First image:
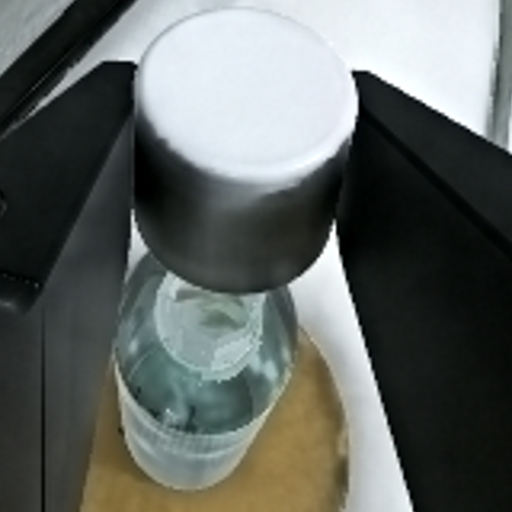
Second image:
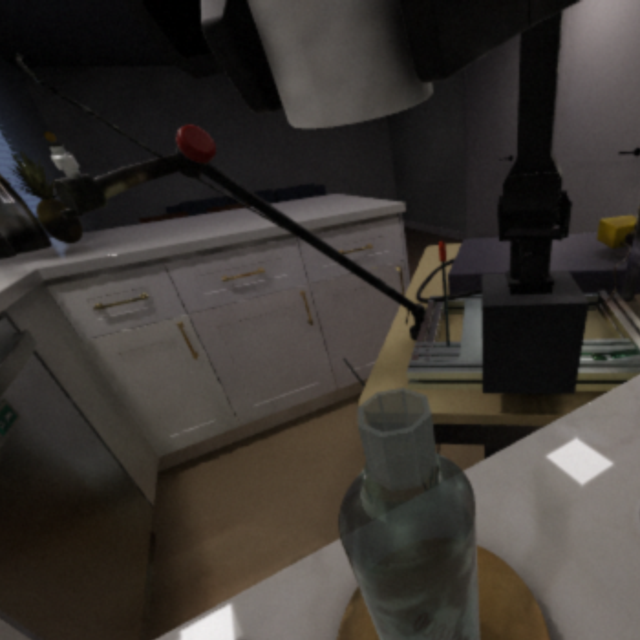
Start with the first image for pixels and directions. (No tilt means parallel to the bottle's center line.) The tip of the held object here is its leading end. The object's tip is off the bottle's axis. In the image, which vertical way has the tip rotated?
Down
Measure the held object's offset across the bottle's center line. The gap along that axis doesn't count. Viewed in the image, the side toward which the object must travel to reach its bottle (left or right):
Right
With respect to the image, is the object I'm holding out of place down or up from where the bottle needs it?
down
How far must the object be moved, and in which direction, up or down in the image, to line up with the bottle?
4.6 mm up
